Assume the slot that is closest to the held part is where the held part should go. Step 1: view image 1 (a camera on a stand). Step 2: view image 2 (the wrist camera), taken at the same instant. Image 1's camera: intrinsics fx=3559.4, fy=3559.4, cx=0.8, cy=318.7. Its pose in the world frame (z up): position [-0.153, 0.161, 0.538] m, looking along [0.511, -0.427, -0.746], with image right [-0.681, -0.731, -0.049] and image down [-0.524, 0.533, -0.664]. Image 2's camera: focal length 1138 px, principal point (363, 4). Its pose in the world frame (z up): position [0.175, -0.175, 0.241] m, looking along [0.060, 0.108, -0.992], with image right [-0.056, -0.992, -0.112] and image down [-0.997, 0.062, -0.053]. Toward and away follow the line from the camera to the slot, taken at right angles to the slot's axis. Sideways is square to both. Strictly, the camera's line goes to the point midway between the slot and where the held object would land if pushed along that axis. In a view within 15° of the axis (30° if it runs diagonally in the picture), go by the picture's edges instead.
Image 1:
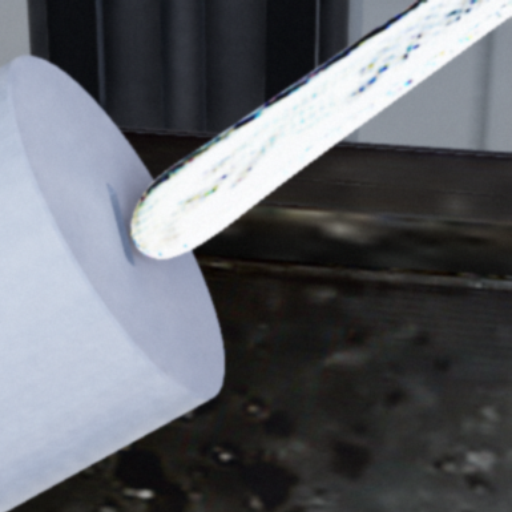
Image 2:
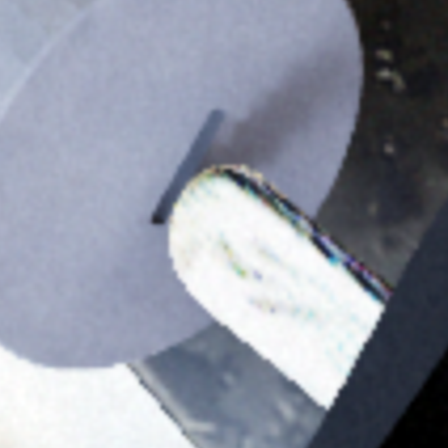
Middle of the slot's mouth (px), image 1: (120, 224)
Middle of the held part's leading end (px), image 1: (133, 241)
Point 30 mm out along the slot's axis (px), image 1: (264, 141)
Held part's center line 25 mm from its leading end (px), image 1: (246, 163)
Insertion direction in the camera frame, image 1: [-0.82, 0.47, 0.32]
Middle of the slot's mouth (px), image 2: (188, 166)
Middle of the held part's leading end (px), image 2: (183, 196)
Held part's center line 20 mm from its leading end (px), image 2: (264, 267)
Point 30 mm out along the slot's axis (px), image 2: (325, 282)
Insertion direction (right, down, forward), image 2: [-0.68, -0.40, 0.61]
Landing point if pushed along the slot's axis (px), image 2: (179, 192)
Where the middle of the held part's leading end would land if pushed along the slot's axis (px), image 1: (128, 244)

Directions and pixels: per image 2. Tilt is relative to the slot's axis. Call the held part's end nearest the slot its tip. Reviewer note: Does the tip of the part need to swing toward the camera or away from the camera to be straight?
The tip needs to swing 5° toward the camera.

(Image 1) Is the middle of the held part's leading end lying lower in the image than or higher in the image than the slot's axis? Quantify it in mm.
3.7 mm lower

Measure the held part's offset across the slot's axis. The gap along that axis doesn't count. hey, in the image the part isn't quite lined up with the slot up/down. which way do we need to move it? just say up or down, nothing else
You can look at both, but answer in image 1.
up
